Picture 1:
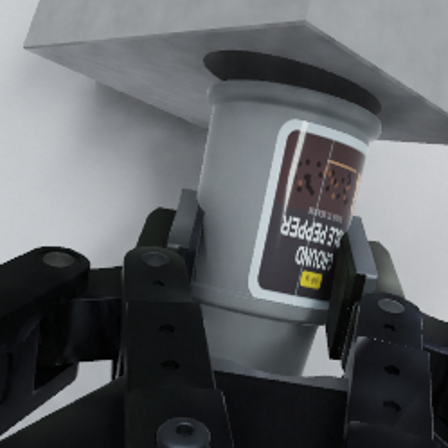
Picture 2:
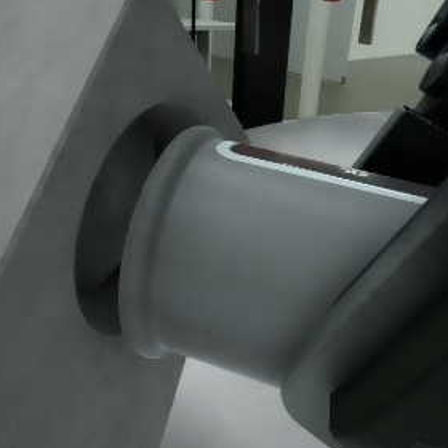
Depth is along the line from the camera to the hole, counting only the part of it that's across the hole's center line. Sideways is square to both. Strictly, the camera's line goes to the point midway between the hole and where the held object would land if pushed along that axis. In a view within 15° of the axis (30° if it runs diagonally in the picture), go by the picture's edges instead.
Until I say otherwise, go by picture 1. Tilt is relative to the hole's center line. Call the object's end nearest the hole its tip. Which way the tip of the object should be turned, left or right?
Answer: It should be turned to the right.
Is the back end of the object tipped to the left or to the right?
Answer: right
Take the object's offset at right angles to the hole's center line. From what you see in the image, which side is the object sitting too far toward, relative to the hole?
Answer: The right
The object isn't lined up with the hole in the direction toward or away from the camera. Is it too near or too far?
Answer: Too far
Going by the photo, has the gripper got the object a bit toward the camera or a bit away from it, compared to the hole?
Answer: A bit away from the camera, 4 mm.
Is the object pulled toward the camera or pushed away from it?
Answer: pushed
